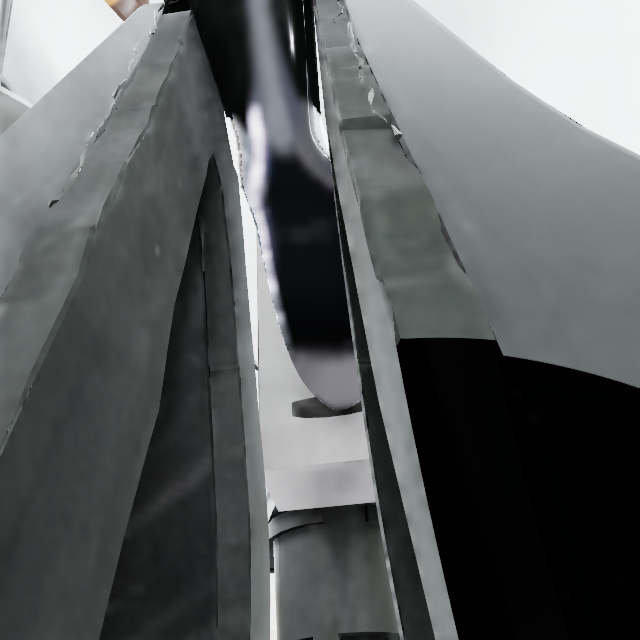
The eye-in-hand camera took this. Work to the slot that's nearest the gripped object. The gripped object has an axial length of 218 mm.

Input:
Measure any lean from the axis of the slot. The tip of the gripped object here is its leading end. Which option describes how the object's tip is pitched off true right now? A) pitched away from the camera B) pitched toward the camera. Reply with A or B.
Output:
A
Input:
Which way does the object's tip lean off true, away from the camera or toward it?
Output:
Away
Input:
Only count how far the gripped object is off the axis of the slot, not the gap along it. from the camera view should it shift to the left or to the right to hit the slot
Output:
to the left
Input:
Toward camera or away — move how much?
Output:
1.6 mm away from the camera.
